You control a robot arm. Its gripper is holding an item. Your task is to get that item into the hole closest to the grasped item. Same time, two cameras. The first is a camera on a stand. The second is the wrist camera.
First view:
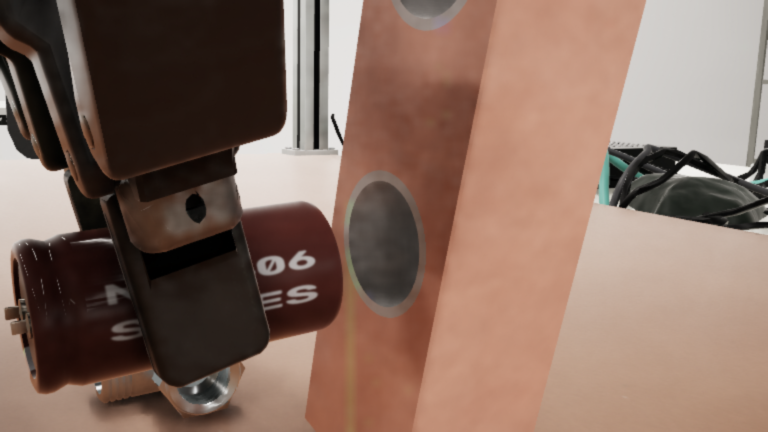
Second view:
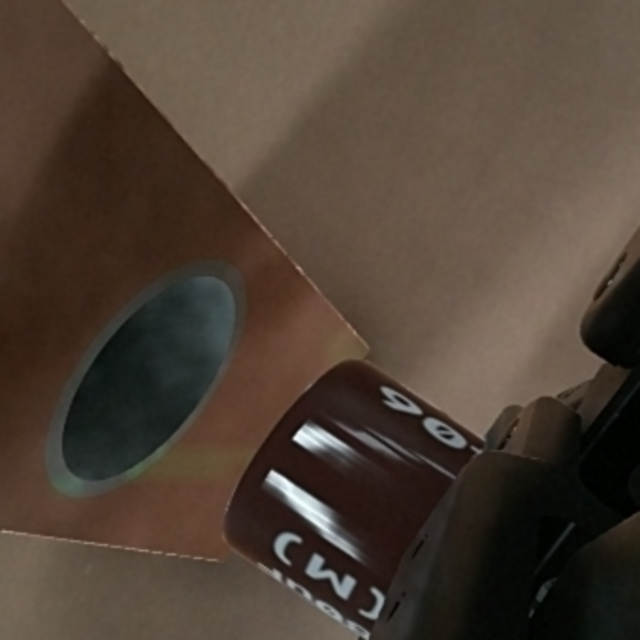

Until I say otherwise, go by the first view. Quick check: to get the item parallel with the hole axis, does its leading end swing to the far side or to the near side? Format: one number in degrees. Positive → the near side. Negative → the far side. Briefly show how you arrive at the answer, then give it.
If it were straight, the item would be seen about 62° from end-on
It's seen about 65° from end-on
Its back end leans 65 - 62 = 3° to the far side, so its leading end points to the near side
Answer: -3

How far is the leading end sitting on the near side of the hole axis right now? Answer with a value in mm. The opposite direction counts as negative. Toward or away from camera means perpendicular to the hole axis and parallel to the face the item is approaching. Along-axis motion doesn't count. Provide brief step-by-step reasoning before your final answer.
The first view: leading end at (314, 264), hole at (381, 244)
The second view: leading end at (291, 447), hole at (154, 380)
Let g be the gap along the axis, d the offset away from the first view's camera, and s the offset downward in the first view
s ≈ 2.9 mm
In the first view it looks 15.3 mm out along the axis: 0.84 g + 0.55 d - 0.01 s = 15.3
In the second view it looks -2.2 mm across the axis (down is positive): 0.87 d - 0.49 s = -2.2
Solving: g = 18.8 mm, d = -0.9 mm
Answer: +0.9
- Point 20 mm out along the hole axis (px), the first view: (307, 251)
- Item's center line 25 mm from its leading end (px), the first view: (206, 284)
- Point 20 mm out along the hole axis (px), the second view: (284, 463)
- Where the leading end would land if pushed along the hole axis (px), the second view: (171, 370)
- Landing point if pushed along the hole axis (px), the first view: (385, 256)
